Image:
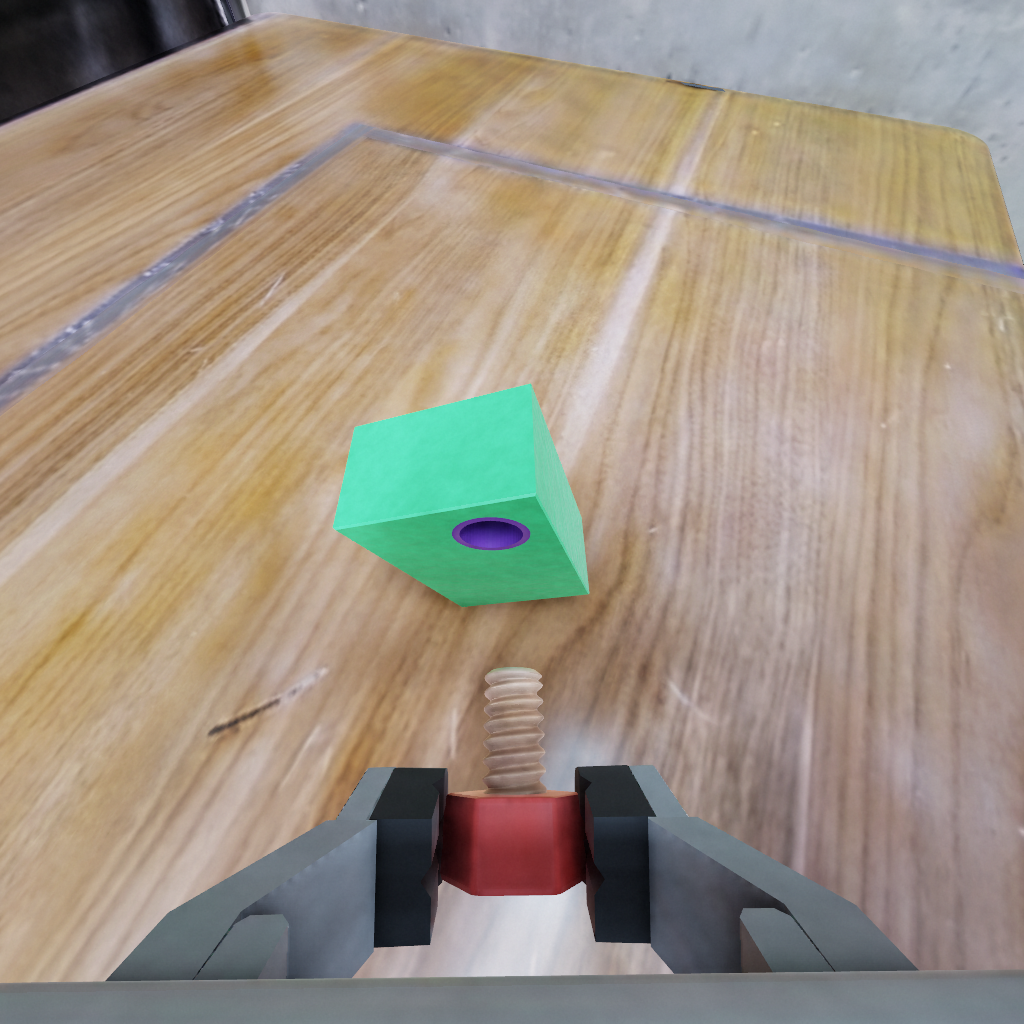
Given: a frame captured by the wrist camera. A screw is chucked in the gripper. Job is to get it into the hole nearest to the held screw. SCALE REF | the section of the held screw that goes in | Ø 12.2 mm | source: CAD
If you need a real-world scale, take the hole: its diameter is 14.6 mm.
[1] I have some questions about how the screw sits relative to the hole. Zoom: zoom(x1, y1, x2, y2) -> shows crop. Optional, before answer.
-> zoom(210, 450, 710, 950)
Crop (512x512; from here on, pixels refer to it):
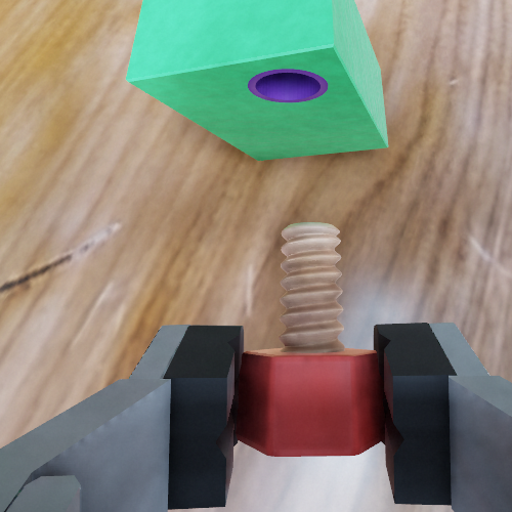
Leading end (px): (310, 226)
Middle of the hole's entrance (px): (288, 87)
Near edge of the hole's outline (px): (287, 72)
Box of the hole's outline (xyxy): [255, 72, 320, 100]
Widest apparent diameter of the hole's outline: 65 px
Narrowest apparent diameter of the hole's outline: 27 px
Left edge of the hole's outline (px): (255, 87)
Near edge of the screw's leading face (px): (311, 221)
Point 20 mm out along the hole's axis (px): (286, 177)
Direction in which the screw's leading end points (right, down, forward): [0.00, -0.85, 0.53]
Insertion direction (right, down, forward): [-0.01, -0.88, 0.47]
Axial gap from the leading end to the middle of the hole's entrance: 29 mm
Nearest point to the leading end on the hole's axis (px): (286, 222)
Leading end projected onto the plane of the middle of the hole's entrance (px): (309, 100)
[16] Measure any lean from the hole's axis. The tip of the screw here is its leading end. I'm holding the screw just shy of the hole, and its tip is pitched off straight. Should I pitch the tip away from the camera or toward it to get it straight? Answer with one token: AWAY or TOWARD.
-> TOWARD
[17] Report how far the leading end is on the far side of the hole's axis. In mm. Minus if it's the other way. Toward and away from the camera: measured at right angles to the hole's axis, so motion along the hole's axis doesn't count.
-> 8
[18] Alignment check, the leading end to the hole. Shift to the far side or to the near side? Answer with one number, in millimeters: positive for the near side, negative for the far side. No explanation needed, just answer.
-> 8
